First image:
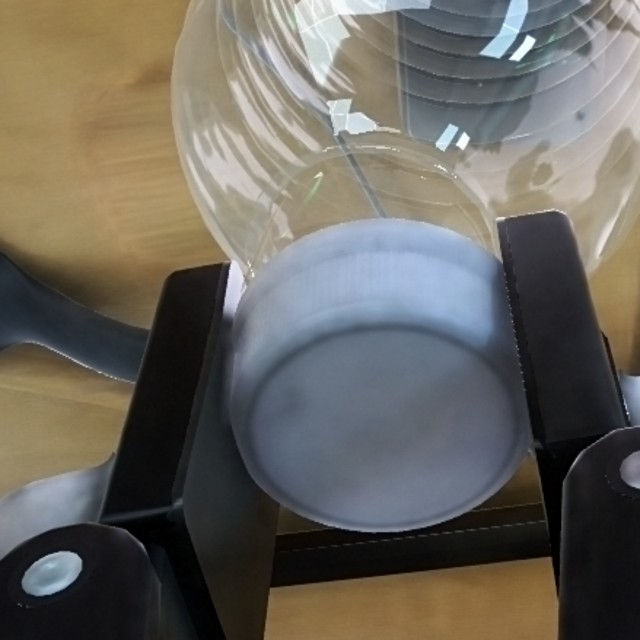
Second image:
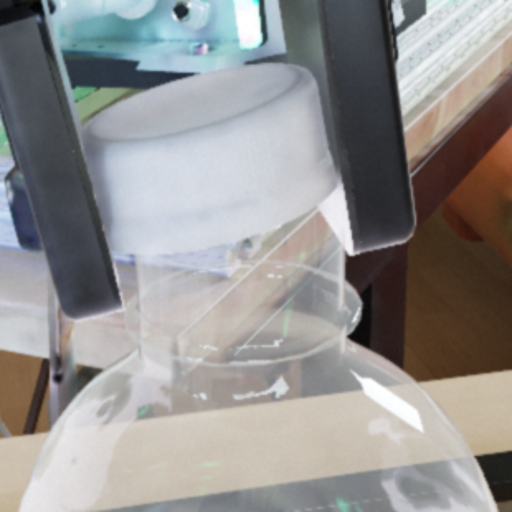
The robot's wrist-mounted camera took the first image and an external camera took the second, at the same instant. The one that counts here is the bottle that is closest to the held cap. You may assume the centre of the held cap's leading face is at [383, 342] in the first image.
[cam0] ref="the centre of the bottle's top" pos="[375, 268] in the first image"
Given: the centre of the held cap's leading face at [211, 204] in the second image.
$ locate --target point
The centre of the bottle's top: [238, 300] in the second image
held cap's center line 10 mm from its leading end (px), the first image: [385, 414]
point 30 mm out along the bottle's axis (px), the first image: [320, 471]
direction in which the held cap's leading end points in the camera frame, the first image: [-0.06, -0.57, 0.82]
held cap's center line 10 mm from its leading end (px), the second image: [193, 121]
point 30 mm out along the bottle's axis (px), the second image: [231, 47]
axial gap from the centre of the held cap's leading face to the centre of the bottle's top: 12 mm
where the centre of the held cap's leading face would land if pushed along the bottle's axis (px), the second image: [215, 302]
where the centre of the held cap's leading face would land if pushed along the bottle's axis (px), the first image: [401, 267]
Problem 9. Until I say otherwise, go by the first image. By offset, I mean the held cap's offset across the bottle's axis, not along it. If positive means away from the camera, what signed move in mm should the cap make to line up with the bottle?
+1 mm
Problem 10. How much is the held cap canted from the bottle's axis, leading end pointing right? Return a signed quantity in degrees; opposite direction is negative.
-9
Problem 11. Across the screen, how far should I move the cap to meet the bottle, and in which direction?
3 mm to the left
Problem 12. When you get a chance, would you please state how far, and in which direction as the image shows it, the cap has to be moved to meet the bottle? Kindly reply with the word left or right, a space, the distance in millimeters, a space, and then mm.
left 3 mm
